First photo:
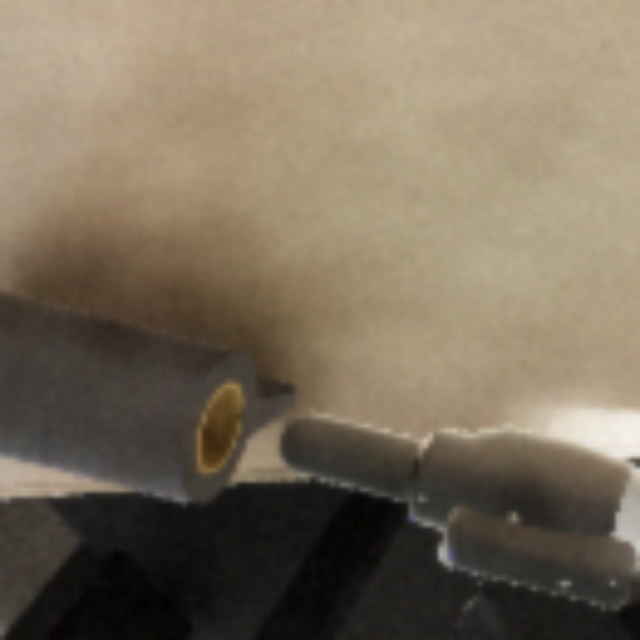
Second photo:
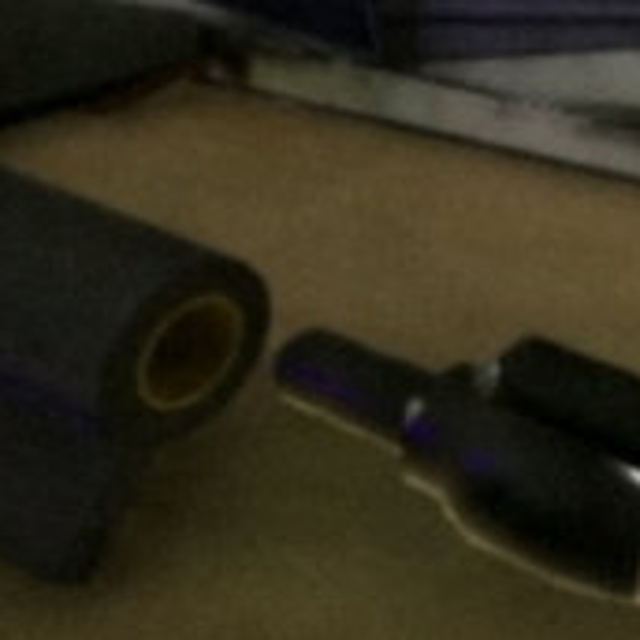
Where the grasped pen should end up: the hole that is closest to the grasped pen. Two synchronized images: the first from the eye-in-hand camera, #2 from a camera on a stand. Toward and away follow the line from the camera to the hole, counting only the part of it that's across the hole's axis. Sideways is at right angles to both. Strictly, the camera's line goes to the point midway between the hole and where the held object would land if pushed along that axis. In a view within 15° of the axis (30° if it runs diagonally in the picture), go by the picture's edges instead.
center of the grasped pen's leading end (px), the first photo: (287, 438)
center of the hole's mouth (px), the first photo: (220, 428)
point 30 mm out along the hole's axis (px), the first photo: (520, 503)
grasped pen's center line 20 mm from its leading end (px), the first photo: (491, 489)
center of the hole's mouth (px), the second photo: (193, 351)
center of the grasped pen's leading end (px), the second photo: (293, 356)
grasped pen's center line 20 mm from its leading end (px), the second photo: (511, 452)
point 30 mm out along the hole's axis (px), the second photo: (522, 497)
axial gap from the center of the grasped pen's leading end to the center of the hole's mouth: 8 mm
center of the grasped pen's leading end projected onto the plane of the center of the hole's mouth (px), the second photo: (218, 325)
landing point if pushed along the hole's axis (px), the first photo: (211, 419)

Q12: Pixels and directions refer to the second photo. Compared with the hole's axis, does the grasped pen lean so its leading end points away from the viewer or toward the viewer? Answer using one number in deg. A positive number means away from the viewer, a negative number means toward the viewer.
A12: 0

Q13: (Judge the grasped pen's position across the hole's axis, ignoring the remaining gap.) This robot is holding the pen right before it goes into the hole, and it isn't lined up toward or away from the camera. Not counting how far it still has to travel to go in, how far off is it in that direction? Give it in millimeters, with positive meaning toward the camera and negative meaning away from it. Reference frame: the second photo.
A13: -1 mm

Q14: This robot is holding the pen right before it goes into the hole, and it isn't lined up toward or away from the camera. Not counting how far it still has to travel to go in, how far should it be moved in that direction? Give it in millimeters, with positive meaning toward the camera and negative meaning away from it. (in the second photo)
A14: +1 mm

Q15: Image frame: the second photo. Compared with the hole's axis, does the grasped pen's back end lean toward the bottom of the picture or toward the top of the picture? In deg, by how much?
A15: 0°
